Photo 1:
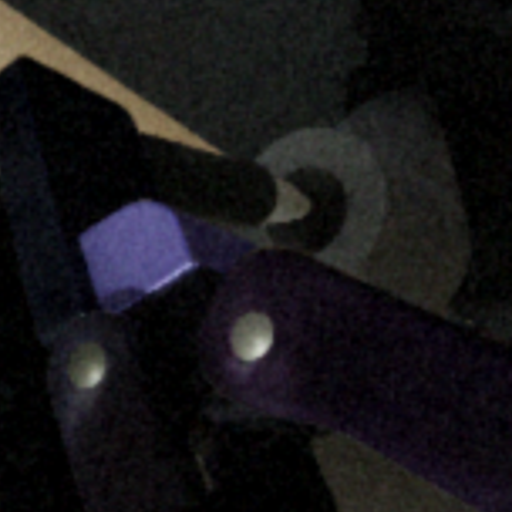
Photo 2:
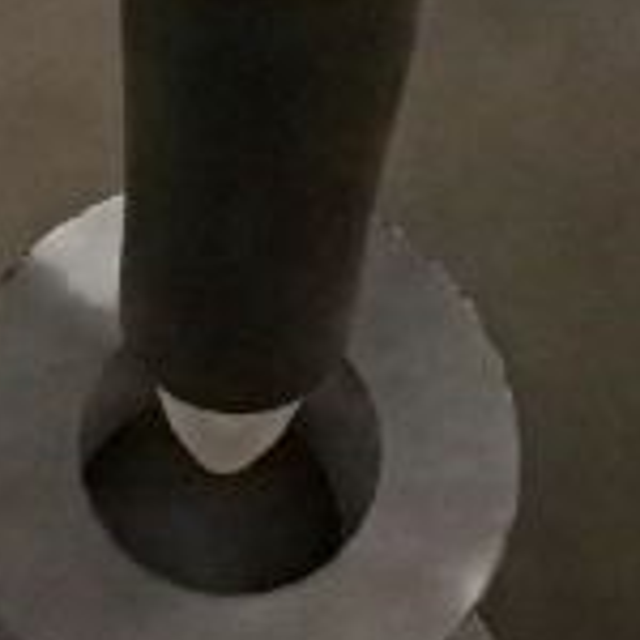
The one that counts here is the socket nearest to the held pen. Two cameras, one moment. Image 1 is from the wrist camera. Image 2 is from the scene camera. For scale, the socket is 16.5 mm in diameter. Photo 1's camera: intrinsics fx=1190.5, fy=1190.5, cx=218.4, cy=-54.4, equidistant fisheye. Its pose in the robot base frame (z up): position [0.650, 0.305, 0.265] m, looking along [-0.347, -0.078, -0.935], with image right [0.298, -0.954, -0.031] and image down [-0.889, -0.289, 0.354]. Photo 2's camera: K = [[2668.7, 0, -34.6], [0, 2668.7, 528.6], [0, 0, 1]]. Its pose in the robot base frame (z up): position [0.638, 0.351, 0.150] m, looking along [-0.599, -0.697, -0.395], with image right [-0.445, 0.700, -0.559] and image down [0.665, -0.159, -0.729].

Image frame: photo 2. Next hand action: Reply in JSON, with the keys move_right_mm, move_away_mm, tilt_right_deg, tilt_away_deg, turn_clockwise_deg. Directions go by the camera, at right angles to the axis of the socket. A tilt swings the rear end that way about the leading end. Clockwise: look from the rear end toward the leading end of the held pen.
{"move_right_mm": 0.3, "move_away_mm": 0.4, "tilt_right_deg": 4, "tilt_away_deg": -6, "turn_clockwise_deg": 0}

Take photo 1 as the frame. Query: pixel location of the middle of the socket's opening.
(305, 211)

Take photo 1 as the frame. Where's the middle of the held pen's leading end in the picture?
(301, 207)

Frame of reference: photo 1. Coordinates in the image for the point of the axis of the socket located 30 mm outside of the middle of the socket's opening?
(211, 168)

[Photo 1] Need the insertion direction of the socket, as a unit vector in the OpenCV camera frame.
[0.55, 0.40, 0.73]

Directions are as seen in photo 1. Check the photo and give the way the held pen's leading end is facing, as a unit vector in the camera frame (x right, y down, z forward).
[0.54, 0.29, 0.79]

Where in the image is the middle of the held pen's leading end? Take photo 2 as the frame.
(225, 441)

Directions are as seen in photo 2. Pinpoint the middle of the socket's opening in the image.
(229, 447)

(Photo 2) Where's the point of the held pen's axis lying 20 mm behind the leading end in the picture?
(237, 286)

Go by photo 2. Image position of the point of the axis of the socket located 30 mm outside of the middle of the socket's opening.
(282, 273)

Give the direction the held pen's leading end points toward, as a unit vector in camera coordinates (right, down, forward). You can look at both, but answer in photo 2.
[0.06, 0.33, 0.94]

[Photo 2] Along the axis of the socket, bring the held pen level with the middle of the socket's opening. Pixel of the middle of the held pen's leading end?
(221, 452)

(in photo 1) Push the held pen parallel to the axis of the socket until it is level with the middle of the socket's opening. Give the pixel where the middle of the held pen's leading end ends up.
(307, 209)
